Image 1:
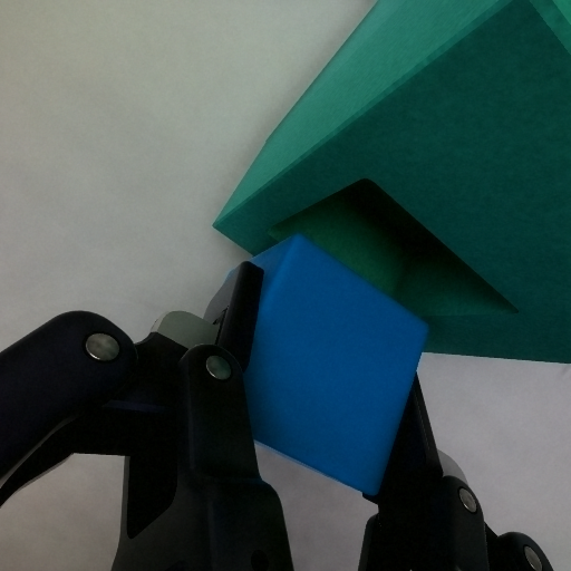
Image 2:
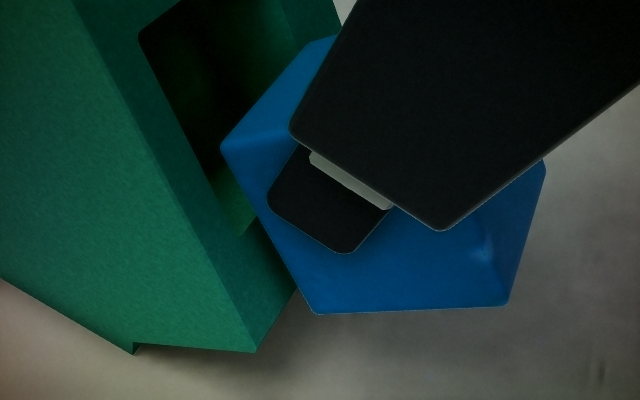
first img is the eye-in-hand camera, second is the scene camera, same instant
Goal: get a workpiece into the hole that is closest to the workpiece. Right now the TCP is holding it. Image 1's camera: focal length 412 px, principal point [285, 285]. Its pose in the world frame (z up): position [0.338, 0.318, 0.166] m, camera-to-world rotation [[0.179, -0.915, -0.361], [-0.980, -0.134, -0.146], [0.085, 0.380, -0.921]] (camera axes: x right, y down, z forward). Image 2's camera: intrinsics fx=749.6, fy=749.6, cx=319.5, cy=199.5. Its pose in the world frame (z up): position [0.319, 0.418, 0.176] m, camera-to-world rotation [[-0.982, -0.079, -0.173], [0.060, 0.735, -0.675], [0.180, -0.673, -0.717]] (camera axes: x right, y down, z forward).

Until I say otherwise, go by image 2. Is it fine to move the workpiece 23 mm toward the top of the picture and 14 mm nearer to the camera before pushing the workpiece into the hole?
No. Swing the workpiece's tail end 5° toward the bottom of the picture, pivoting on its leading end. Then make that move, and slide it straight in.
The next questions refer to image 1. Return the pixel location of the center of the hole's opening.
[375, 266]
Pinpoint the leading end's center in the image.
[321, 293]
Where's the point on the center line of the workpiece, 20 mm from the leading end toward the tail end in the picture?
[297, 348]
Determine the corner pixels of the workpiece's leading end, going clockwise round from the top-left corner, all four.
[230, 268], [299, 228], [433, 324], [335, 334]
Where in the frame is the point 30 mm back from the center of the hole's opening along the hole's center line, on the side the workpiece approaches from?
[328, 366]
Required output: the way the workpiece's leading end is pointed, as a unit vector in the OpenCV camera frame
[0.40, -0.84, 0.37]
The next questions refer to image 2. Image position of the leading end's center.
[309, 175]
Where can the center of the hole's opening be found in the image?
[247, 87]
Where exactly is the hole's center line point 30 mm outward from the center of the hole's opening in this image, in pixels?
[359, 70]
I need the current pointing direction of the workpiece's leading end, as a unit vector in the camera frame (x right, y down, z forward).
[-0.83, 0.12, 0.55]
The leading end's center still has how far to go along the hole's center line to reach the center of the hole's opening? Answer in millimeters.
5 mm
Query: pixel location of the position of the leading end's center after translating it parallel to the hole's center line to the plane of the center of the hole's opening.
[291, 176]
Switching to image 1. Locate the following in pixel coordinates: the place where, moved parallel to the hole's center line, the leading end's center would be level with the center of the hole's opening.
[328, 280]
